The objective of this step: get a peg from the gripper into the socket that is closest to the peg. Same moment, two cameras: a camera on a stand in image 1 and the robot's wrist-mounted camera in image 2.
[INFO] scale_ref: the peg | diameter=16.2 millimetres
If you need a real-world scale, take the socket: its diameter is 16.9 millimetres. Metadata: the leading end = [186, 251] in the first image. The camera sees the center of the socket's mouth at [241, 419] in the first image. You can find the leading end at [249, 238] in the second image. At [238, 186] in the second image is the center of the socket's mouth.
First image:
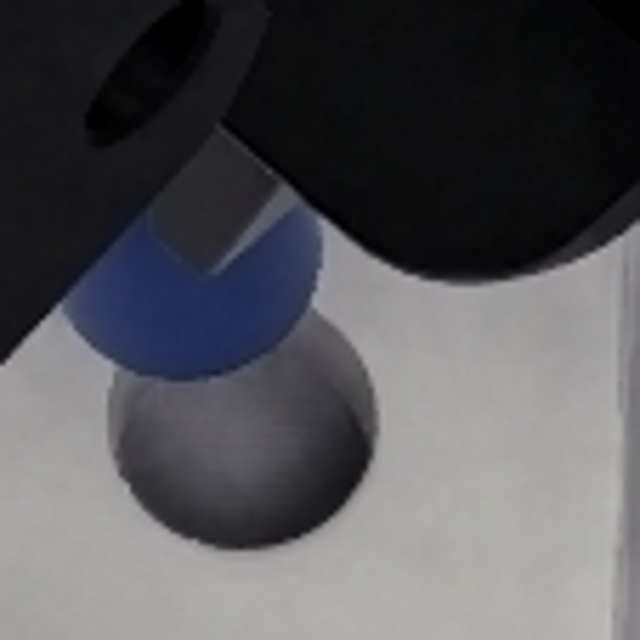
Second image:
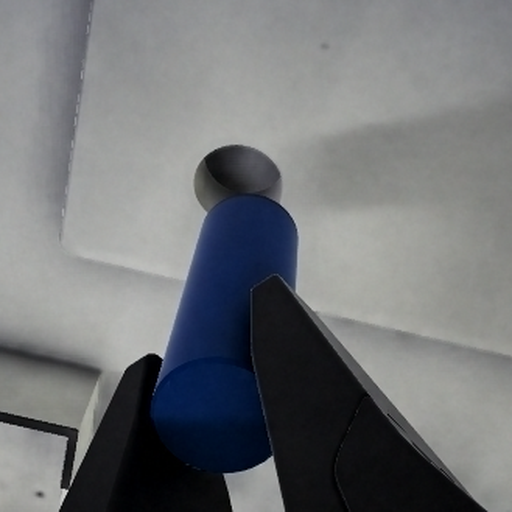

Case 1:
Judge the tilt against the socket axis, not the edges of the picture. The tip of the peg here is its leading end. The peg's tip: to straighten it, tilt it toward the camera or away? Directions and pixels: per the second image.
Toward, by 5°.
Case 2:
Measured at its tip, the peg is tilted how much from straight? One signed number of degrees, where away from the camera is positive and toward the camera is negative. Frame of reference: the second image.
+5°
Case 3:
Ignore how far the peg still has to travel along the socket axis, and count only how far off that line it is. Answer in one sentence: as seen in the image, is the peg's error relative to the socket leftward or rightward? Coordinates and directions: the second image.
Its error is rightward.
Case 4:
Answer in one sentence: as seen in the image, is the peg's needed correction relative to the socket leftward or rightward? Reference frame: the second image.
Its needed correction is leftward.
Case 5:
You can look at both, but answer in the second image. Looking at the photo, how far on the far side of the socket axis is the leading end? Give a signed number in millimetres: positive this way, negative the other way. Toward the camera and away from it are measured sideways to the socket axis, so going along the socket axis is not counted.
-3.2
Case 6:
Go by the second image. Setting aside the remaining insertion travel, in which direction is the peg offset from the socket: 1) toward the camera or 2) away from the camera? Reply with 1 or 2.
1
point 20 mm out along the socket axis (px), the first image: [239, 332]
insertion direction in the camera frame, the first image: [-0.02, 0.20, 0.98]
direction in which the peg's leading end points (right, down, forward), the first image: [0.07, 0.21, 0.97]
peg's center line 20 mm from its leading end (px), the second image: [239, 296]
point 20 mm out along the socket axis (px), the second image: [225, 238]
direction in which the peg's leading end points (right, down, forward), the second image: [0.06, -0.37, 0.93]
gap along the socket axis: 23.6 mm
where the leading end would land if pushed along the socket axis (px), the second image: [261, 175]
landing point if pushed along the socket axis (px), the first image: [191, 358]
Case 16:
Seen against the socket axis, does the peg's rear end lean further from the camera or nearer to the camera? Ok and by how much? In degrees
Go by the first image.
further, 1°
